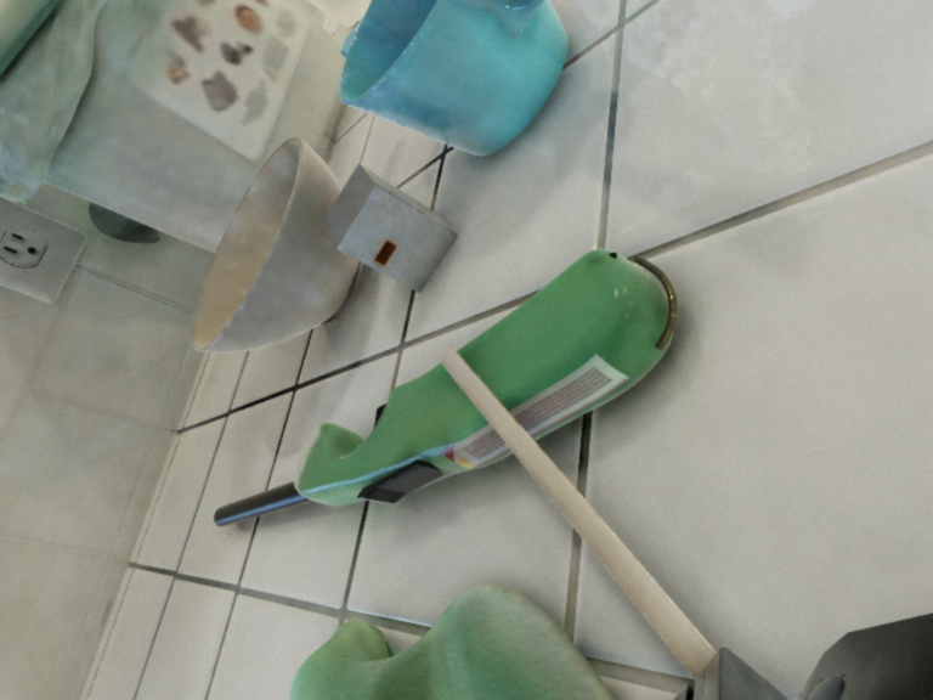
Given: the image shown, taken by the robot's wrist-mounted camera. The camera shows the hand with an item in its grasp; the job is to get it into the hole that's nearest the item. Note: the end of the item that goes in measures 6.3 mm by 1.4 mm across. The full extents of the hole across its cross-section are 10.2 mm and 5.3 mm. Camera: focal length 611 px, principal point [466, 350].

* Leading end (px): [445, 353]
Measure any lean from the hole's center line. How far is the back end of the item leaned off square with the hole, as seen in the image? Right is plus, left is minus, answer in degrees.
5°
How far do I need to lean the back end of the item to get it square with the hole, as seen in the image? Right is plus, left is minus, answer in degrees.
-5°
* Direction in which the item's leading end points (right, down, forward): [-0.43, -0.48, 0.76]
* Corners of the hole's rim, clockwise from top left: [386, 240], [396, 246], [384, 265], [374, 260]
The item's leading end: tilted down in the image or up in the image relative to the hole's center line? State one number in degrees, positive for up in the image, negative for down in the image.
1
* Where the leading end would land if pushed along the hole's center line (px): [381, 255]
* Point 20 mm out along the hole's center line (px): [397, 270]
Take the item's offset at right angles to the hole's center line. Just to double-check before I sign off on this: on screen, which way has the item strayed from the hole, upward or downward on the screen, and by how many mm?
Downward, 1 mm
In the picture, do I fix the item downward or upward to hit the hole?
Fix it upward in the picture.
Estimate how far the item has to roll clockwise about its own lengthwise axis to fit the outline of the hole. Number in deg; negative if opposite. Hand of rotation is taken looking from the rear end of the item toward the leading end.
1
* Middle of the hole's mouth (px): [385, 253]
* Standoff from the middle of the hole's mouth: 87 mm
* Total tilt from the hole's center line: 6 degrees
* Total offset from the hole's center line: 2 mm
